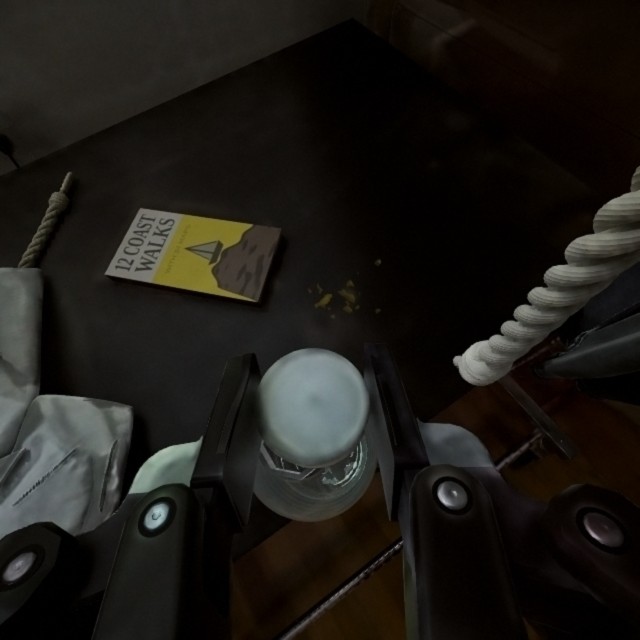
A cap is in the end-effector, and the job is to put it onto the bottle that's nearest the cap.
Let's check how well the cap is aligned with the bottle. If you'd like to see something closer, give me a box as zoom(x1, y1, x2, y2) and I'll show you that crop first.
zoom(220, 270, 460, 510)
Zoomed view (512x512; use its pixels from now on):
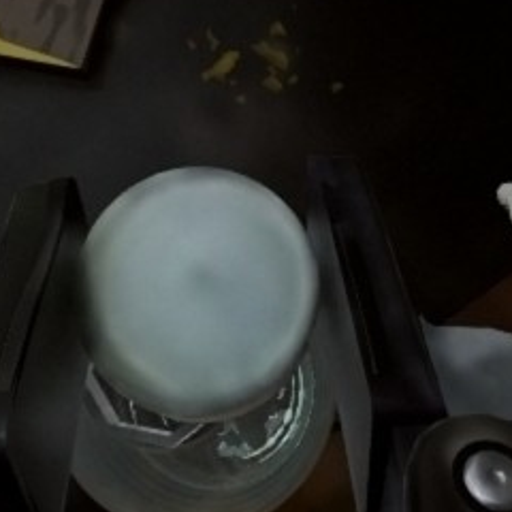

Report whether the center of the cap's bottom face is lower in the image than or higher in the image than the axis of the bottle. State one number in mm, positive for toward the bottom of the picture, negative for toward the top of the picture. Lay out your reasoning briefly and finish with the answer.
Leading end at [202, 300], bottle at [153, 352]
Gap along the axis ≈ 7.1 mm
Pushed straight on, it lands at [206, 307]
Its miss has a component of 44.5 px toward the top of the picture
Scale that way ≈ 7.47 px/mm
Offset = 44.5 / 7.47 = 6.0 mm
Answer: -6.0

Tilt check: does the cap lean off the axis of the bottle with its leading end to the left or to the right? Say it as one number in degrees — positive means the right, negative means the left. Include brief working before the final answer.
Leading end at [202, 300]
10 mm back along its center line: [194, 283]
If it were straight, that would be at [195, 288]
The difference has a component of 1.6 px to the left
At about 8.38 px/mm, that's 1.6 / 8.38 = 0.2 mm
Its rear end leans asin(0.2 / 10) = 1° that way, so its leading end points to the right
Answer: 1

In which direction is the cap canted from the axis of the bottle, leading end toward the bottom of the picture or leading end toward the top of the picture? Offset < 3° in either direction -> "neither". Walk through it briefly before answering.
Leading end at [202, 300]
10 mm back along its center line: [194, 283]
If it were straight, that would be at [195, 288]
The difference has a component of 5.6 px toward the top of the picture
At about 8.59 px/mm, that's 5.6 / 8.59 = 0.7 mm
Its rear end leans asin(0.7 / 10) = 4° that way, so its leading end points toward the bottom of the picture
Answer: Down
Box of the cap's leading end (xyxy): [92, 194, 314, 422]
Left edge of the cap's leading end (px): [92, 301]
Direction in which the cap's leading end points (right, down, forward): [0.08, 0.45, 0.89]
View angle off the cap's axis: 13°
